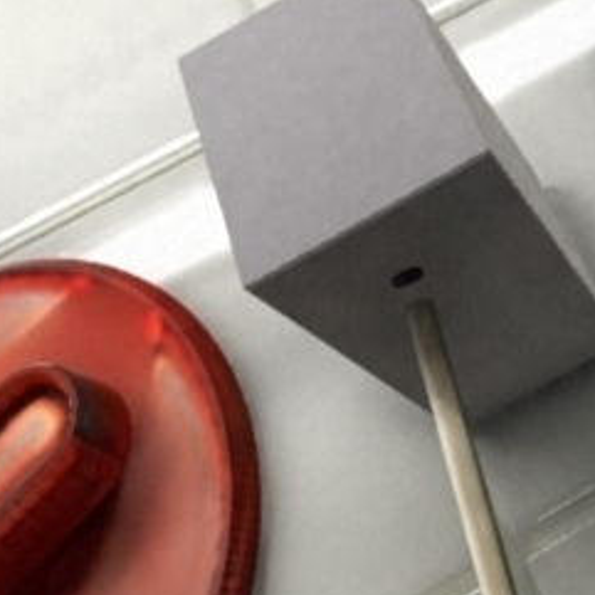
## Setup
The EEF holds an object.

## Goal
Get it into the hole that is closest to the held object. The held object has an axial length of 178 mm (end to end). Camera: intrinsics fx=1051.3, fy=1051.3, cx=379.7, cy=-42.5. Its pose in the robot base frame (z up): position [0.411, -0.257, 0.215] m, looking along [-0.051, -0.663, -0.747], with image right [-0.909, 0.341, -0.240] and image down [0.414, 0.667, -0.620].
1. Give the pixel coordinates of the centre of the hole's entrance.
(407, 277)
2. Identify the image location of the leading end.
(419, 306)
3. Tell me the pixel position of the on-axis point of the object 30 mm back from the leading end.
(480, 525)
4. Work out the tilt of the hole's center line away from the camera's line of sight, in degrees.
64 deg
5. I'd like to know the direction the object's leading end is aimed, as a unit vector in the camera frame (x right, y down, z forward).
[-0.23, -0.70, 0.68]
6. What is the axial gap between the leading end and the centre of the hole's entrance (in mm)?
4 mm
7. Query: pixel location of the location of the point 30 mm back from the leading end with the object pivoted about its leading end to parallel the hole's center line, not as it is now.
(506, 516)
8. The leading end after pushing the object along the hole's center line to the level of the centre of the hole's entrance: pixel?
(410, 284)
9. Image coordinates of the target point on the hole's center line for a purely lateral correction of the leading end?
(416, 298)
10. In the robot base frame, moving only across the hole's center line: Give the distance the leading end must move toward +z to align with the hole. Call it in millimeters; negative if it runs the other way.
+3
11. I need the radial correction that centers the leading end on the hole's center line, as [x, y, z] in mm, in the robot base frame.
[-0.1, 0.0, 2.7]
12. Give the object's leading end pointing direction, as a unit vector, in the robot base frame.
[-0.11, -0.99, -0.01]
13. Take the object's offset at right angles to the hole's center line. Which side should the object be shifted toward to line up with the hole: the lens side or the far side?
the lens side
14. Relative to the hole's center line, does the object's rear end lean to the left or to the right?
left
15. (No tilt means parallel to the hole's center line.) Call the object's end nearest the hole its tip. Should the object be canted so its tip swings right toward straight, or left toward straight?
Left
